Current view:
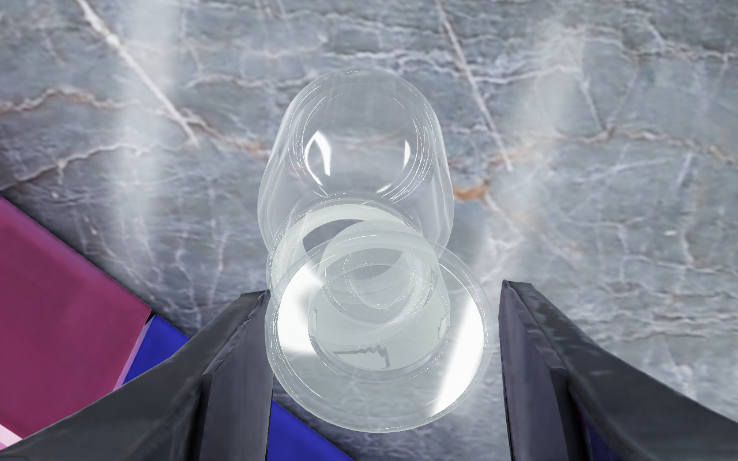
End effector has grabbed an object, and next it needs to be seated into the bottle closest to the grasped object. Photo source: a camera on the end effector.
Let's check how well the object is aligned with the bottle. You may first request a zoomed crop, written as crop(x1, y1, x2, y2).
crop(210, 60, 550, 400)
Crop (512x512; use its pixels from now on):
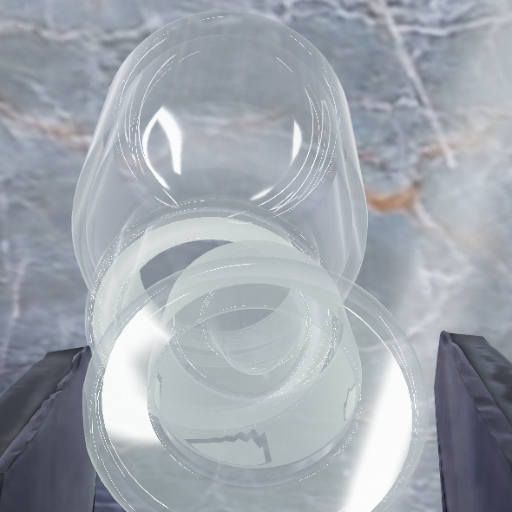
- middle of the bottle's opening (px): [213, 326]
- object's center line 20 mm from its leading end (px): [254, 406]
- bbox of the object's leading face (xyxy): [164, 239, 344, 399]
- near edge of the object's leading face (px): [258, 239]
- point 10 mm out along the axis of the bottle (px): [210, 364]
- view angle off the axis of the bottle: 28 deg
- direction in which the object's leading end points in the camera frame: [0.01, -0.43, 0.91]
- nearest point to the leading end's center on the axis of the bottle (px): [210, 357]
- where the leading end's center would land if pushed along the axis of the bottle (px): [254, 291]
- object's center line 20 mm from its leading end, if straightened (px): [253, 405]

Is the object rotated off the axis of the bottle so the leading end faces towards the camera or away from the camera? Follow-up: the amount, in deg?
0 deg

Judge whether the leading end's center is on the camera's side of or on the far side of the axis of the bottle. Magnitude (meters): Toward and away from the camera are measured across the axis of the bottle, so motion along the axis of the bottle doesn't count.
camera's side, 0.0054 m

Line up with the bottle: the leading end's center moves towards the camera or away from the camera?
away
